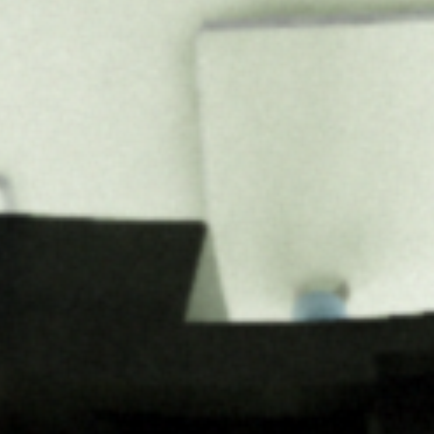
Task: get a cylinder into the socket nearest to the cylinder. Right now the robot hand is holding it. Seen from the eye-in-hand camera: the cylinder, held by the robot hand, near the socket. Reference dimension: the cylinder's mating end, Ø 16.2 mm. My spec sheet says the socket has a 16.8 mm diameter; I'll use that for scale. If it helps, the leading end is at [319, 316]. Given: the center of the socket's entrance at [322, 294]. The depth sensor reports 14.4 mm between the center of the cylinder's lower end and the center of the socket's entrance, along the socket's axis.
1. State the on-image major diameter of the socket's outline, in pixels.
57 px
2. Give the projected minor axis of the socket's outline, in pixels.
46 px
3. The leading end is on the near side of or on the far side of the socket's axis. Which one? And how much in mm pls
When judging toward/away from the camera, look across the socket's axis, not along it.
near side, 1.8 mm
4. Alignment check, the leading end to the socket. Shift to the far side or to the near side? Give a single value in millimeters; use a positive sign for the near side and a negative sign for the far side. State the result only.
-1.8
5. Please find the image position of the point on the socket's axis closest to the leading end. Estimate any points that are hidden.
[325, 320]
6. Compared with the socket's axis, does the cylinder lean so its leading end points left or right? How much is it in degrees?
Unclear from this view: probably between 5.0 degrees left and 25.0 degrees right. I'd look again from closer, or from another side.
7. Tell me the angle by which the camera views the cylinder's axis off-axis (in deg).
17.1 degrees
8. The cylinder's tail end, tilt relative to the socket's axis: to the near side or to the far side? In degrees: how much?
Can't tell exactly from this view: probably between 35.0 degrees to the near side and 4.0 degrees to the near side. A closer look or another angle would help.
